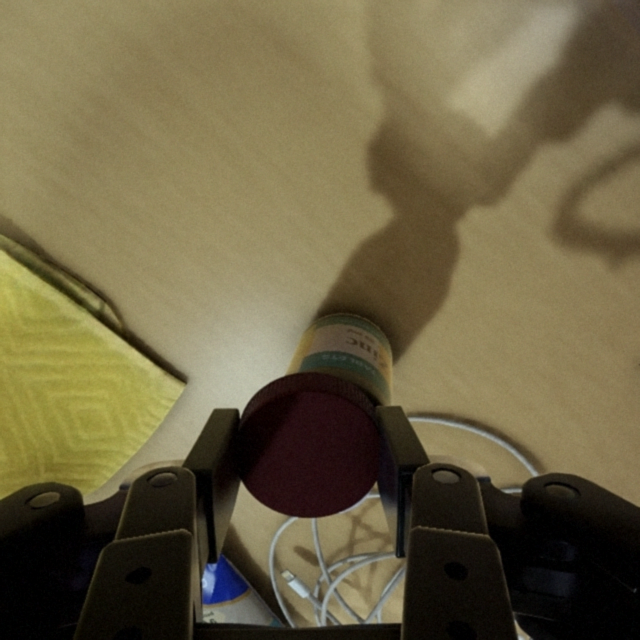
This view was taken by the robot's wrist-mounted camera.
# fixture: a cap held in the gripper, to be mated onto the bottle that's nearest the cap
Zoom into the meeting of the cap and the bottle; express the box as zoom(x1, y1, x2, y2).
zoom(160, 200, 550, 590)
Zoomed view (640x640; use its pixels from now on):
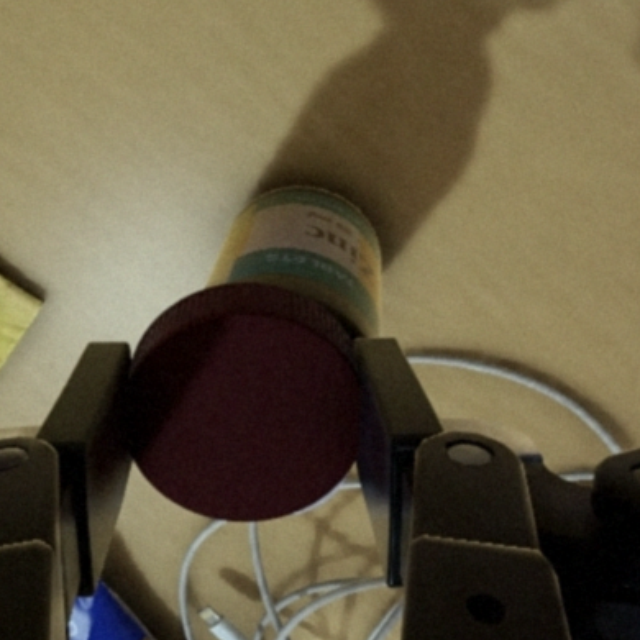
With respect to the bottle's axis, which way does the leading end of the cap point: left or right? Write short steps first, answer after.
Leading end at x=245, y=387
10 mm back along its center line: x=244, y=422
If it were straight, that would be at x=235, y=425
The difference has a component of 8.2 px right
At about 6.09 px/mm, that's 8.2 / 6.09 = 1.3 mm
Its back end leans asin(1.3 / 10) = 7° that way, so its leading end points left
Answer: left
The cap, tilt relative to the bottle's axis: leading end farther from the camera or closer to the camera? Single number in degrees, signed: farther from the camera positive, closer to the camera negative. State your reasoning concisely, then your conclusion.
If it were straight, the cap would be seen about 38° from end-on
It's seen about 33° from end-on
Its back end leans 38 - 33 = 5° closer to the camera, so its leading end points farther from the camera
Answer: 5
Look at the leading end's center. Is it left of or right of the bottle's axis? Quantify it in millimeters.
5.8 mm left
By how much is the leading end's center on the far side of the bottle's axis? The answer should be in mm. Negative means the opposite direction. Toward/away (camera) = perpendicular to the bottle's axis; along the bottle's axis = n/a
-21.1
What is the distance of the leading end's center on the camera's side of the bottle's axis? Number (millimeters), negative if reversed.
21.1
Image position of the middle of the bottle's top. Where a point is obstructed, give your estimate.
x=263, y=449
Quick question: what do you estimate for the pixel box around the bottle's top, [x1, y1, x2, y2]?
[177, 375, 352, 517]
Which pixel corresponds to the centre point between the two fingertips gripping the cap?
x=245, y=391
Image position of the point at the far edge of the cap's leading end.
x=226, y=482
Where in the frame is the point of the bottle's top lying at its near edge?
x=280, y=378
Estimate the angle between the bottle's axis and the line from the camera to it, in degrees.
42
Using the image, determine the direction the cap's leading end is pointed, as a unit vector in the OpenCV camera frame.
[-0.01, -0.32, 0.95]
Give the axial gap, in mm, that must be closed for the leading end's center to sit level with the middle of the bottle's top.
9.5 mm
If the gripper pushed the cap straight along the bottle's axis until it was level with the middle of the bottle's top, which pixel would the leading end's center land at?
x=253, y=356
